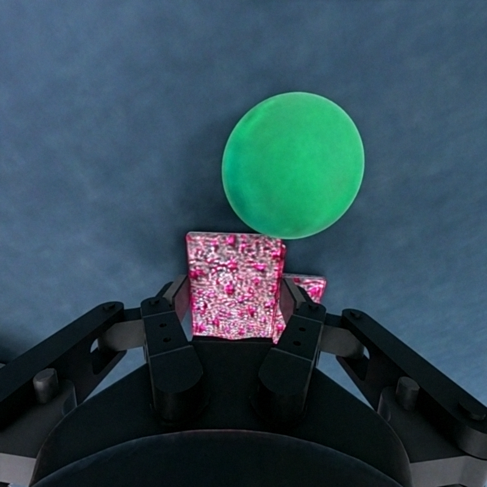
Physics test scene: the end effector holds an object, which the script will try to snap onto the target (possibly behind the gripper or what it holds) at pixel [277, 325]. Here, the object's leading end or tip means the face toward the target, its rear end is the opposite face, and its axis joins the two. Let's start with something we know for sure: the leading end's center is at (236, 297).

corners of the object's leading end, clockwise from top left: (192, 238), (286, 243), (271, 342), (196, 340)
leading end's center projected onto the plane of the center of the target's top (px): (236, 295)
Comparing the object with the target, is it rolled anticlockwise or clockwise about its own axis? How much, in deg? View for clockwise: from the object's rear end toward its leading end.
0 degrees
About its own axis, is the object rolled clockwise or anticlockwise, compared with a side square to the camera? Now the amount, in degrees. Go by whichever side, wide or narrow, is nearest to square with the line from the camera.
clockwise, 1 degree
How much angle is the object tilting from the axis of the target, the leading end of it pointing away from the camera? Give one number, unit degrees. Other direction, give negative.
0
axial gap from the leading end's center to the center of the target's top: 0.17 cm
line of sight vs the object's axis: 38 degrees
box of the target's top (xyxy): [236, 275, 326, 365]
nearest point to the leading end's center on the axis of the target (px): (277, 327)
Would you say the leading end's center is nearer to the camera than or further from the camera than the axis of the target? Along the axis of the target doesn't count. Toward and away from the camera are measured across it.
nearer
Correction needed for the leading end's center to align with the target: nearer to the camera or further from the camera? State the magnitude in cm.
further, 3.28 cm
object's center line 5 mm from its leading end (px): (236, 301)
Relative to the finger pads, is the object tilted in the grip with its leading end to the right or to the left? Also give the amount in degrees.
Unclear from this view: probably between 22 degrees left and 9 degrees right. I'd look again from closer, or from another side.
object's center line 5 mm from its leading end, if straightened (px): (236, 301)
